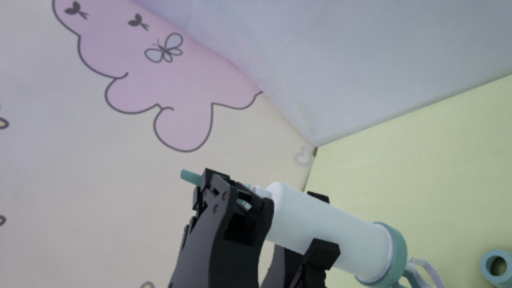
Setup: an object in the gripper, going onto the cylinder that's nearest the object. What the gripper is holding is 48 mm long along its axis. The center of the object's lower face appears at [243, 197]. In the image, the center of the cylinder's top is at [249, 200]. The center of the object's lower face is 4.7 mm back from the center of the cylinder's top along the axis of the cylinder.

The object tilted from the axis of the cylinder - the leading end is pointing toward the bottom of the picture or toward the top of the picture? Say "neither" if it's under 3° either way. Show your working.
Leading end at [243, 197]
30 mm back along its center line: [204, 182]
If it were straight, that would be at [205, 181]
The difference has a component of 1.8 px toward the bottom of the picture
At about 1.46 px/mm, that's 1.8 / 1.46 = 1.2 mm
Its back end leans asin(1.2 / 30) = 2° that way, so its leading end points toward the top of the picture
Answer: neither
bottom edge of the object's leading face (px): [238, 212]
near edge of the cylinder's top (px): [253, 202]
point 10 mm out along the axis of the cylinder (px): [237, 195]
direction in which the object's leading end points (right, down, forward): [0.89, 0.39, 0.24]
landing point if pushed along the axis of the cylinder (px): [249, 200]
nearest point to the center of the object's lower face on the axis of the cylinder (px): [243, 197]
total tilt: 3°
